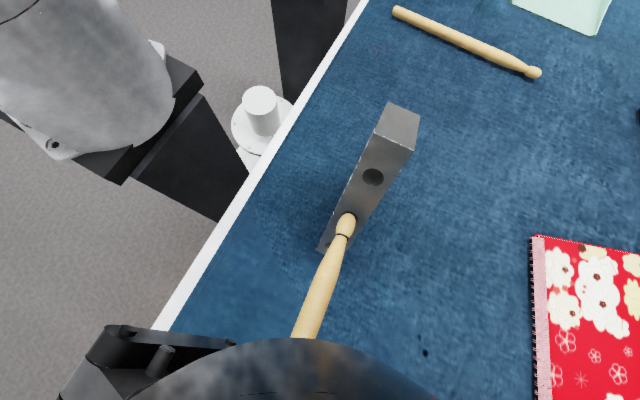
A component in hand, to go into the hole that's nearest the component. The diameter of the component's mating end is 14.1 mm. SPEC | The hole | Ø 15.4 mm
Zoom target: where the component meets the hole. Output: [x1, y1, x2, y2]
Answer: [290, 170, 410, 290]
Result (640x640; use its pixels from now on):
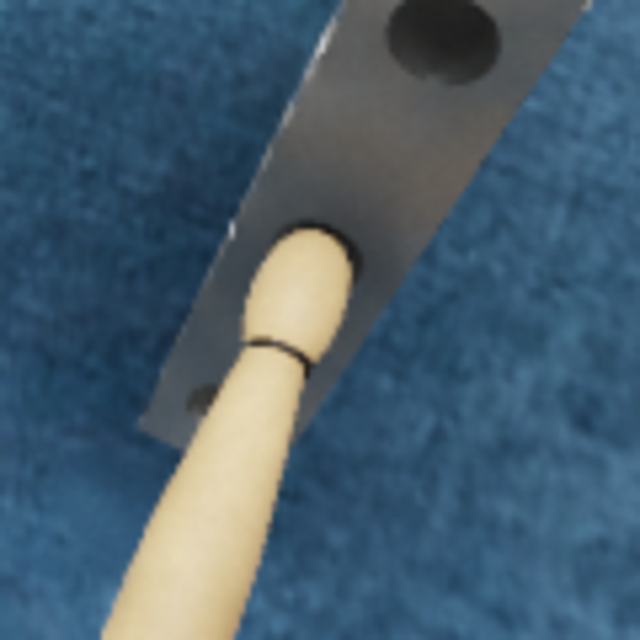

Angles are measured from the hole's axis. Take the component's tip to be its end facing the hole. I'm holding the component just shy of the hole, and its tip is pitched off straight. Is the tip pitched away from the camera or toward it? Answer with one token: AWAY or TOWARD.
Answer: TOWARD

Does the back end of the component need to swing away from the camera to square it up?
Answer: No

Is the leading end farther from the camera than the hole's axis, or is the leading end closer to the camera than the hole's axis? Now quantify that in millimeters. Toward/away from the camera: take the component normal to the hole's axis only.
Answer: Closer, 9.6 mm

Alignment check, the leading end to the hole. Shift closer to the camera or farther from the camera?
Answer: Farther
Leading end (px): [321, 236]
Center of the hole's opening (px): [316, 256]
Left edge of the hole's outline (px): [271, 239]
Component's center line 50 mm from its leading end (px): [206, 538]
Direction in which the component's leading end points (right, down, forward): [0.37, -0.79, 0.49]
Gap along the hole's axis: 4.7 mm
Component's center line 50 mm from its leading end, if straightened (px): [219, 498]
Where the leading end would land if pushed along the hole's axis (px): [329, 216]
